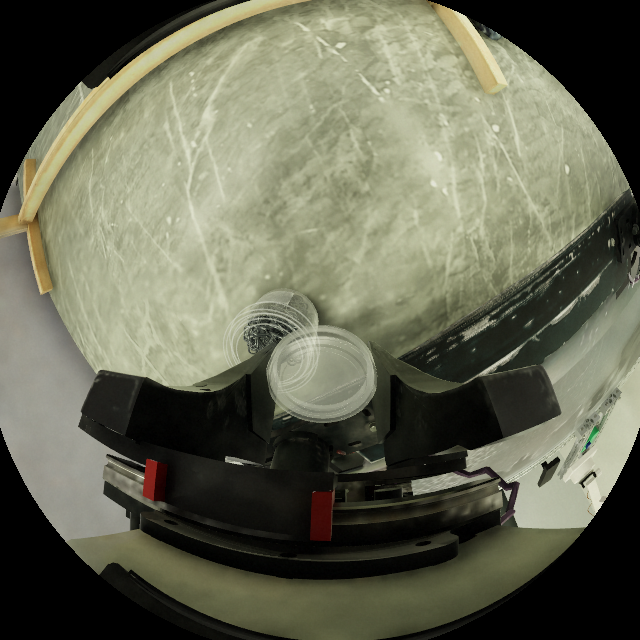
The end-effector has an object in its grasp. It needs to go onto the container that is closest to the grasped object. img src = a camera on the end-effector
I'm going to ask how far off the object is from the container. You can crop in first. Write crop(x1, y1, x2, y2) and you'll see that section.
crop(170, 220, 510, 560)
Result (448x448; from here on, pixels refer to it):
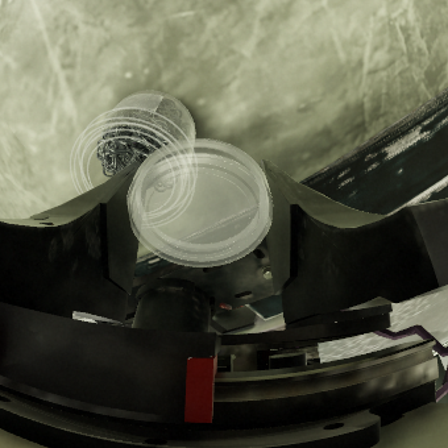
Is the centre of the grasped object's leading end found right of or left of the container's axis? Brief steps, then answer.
Leading end at (200, 200), container at (129, 179)
Gap along the axis ≈ 7.0 mm
Pushed straight on, it lands at (200, 191)
Its miss has a component of 72.6 px right
Scale that way ≈ 2.25 px/mm
Offset = 72.6 / 2.25 = 32.3 mm
Final answer: Right
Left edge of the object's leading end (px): (132, 182)
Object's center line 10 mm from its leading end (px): (199, 215)
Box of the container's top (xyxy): [79, 129, 182, 220]
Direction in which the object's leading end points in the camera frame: [0.05, -0.39, 0.92]
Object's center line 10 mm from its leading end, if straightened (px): (198, 215)
